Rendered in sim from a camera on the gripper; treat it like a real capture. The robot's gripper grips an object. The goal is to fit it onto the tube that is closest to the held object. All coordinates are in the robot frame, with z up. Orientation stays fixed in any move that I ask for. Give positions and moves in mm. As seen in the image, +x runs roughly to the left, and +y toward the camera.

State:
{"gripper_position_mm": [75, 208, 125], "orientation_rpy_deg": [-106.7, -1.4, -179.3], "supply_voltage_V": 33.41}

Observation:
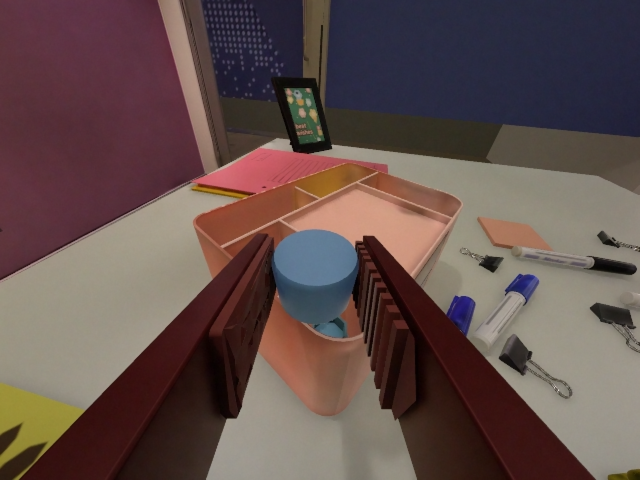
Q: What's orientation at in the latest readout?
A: [-106.7, -1.4, -179.3]
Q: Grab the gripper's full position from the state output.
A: [75, 208, 125]
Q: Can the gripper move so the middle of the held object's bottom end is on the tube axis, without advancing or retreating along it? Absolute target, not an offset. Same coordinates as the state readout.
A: [65, 195, 125]
